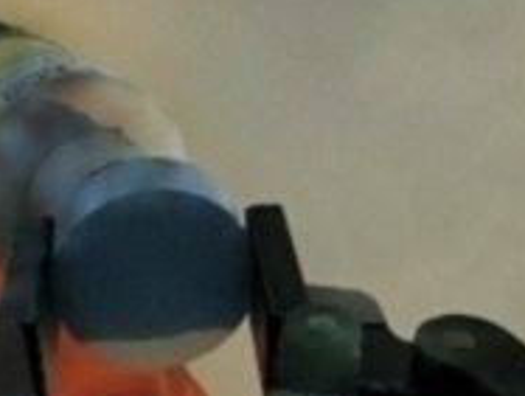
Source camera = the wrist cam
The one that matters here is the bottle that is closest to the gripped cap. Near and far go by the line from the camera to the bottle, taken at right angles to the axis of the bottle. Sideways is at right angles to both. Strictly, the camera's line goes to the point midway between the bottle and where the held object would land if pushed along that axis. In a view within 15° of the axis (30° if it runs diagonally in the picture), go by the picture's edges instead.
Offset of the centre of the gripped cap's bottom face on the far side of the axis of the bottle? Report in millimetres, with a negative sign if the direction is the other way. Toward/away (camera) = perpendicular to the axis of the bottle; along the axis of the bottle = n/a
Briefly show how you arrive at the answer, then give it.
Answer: Leading end at (146,247), bottle at (125,227)
Gap along the axis ≈ 11.2 mm
Pushed straight on, it lands at (125,228)
Its miss has a component of 0.0 px toward the camera
Scale that way ≈ 3.95 px/mm
Offset = 0.0 / 3.95 = 0.0 mm
So: 0.0
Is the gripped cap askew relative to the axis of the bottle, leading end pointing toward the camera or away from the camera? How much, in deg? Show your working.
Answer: Leading end at (146,247)
10 mm back along its center line: (152,270)
If it were straight, that would be at (168,265)
The difference has a component of 7.3 px toward the camera
At about 4.22 px/mm, that's 7.3 / 4.22 = 1.7 mm
Its tail end leans asin(1.7 / 10) = 10° that way, so its leading end points away from the camera
So: away, 10°
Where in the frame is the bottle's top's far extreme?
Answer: (170,266)
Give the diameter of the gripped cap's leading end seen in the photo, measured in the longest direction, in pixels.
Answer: 193 px
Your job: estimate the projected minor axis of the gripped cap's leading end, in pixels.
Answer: 170 px
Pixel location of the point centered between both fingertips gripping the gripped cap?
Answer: (151,252)
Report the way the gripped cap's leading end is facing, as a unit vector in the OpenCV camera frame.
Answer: [-0.04, -0.47, 0.88]
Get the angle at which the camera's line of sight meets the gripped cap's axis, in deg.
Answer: 28°
